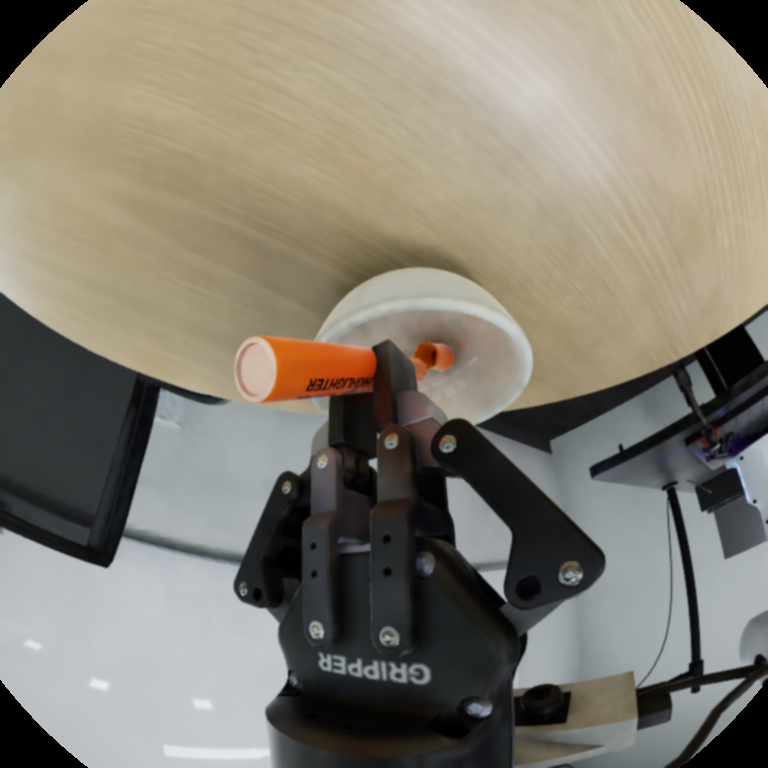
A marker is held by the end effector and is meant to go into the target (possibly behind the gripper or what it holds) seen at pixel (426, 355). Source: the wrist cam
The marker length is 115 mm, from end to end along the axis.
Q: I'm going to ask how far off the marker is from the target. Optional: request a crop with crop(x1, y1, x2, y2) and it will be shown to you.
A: crop(370, 310, 470, 410)
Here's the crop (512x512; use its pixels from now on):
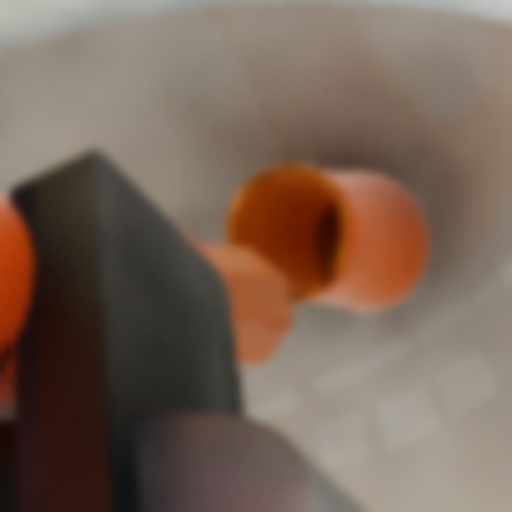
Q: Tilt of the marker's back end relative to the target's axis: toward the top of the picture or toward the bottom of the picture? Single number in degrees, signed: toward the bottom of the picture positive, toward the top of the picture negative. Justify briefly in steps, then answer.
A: Leading end at (235, 309)
30 mm back along its center line: (119, 307)
If it were straight, that would be at (98, 308)
The difference has a component of 2.3 px toward the top of the picture
At about 10.79 px/mm, that's 2.3 / 10.79 = 0.2 mm
Its back end leans asin(0.2 / 30) = 0° that way
Answer: 0
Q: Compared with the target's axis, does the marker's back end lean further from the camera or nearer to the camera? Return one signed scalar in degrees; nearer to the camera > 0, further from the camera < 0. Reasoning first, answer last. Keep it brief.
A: If it were straight, the marker would be seen about 25° from end-on
It's seen about 21° from end-on
Its back end leans 25 - 21 = 4° nearer to the camera, so its leading end points further from the camera
Answer: 4
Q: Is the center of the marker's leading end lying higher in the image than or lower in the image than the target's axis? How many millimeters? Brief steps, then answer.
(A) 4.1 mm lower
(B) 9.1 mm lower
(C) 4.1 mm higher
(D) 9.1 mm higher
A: Leading end at (235, 309), target at (287, 233)
Gap along the axis ≈ 28.7 mm
Pushed straight in, it lands at (334, 309)
Its miss has a component of 73.6 px toward the bottom of the picture
Scale that way ≈ 8.05 px/mm
Offset = 73.6 / 8.05 = 9.1 mm
Answer: B
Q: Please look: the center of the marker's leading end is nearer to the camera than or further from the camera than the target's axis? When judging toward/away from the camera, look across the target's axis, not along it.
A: Nearer
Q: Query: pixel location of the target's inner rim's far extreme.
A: (232, 230)
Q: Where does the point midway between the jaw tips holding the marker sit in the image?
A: (16, 282)
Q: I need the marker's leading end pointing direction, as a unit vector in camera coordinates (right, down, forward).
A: [0.45, -0.03, 0.89]
